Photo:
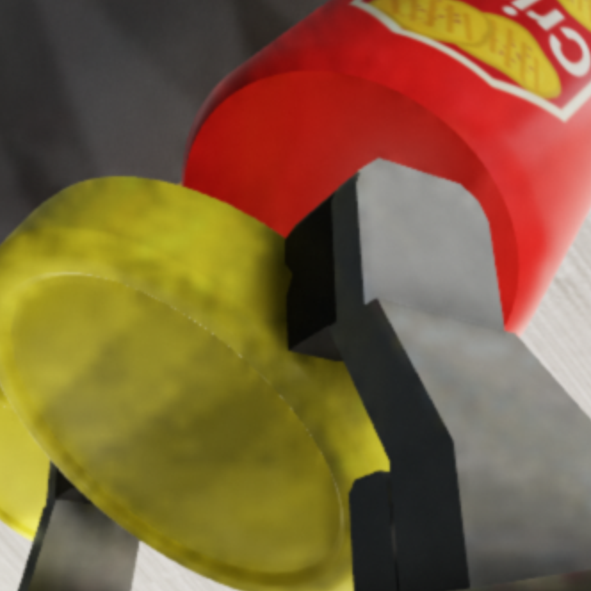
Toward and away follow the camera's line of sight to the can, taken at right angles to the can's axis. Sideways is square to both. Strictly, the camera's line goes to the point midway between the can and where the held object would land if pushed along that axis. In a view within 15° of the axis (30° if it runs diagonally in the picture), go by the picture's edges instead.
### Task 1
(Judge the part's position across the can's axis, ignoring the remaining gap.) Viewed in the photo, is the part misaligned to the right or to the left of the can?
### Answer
Left
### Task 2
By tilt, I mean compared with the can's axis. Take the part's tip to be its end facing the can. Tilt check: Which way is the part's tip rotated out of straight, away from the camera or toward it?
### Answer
The tip is rotated 5° toward the camera.
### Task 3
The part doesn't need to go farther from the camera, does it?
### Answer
No, it doesn't.
